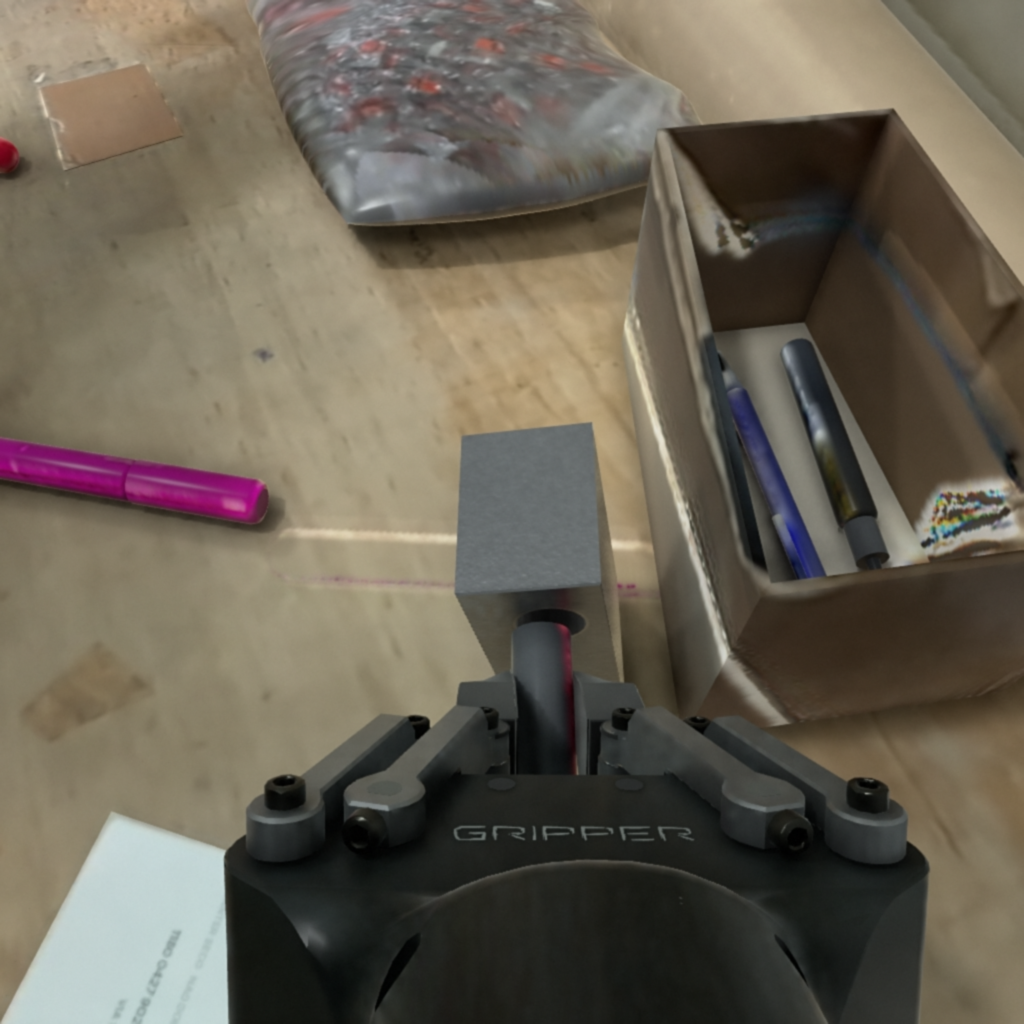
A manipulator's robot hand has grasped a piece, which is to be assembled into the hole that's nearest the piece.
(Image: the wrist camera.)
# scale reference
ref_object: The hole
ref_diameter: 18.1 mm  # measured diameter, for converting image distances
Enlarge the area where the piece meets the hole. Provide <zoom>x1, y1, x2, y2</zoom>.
<zoom>390, 570, 650, 830</zoom>
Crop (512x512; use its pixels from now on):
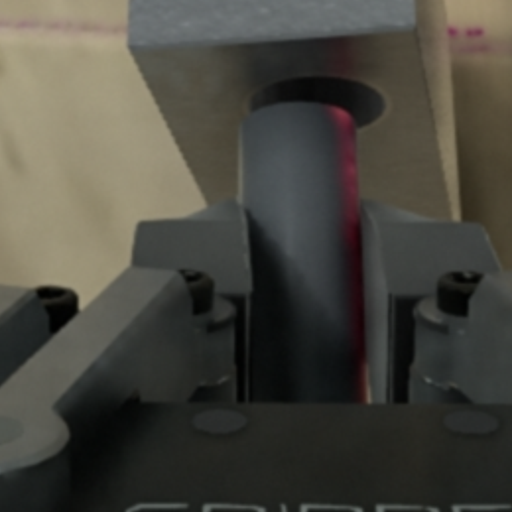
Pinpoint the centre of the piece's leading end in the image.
(298, 127)
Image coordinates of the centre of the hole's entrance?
(316, 106)
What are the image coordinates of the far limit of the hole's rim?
(317, 135)
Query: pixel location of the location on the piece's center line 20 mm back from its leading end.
(301, 274)
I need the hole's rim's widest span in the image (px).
138
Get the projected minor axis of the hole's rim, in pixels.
59
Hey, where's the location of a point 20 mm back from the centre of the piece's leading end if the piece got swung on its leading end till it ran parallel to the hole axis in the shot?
(300, 275)
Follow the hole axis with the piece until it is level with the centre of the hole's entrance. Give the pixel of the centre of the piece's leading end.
(297, 107)
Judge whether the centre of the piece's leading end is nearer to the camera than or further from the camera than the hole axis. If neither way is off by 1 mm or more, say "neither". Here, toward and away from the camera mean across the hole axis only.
neither
